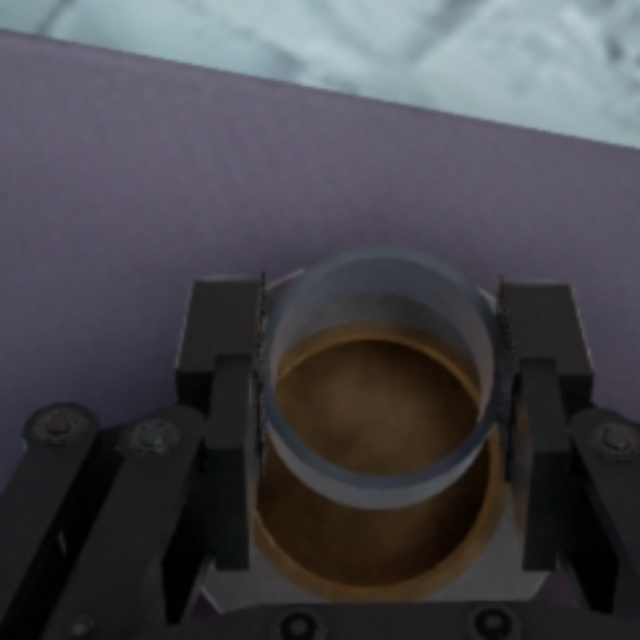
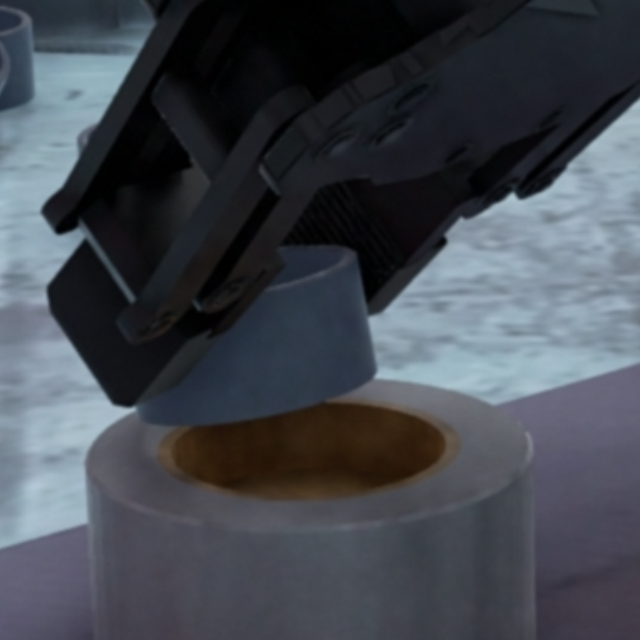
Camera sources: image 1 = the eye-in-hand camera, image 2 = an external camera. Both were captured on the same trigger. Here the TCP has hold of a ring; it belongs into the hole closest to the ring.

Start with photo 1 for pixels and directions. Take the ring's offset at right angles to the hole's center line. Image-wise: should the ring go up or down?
Down

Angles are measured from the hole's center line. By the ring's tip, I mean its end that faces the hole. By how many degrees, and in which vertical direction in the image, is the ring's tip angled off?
11° down

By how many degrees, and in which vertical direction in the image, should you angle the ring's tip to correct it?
11° up

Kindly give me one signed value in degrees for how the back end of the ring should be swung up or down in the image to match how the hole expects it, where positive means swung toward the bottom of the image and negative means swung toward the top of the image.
+11°
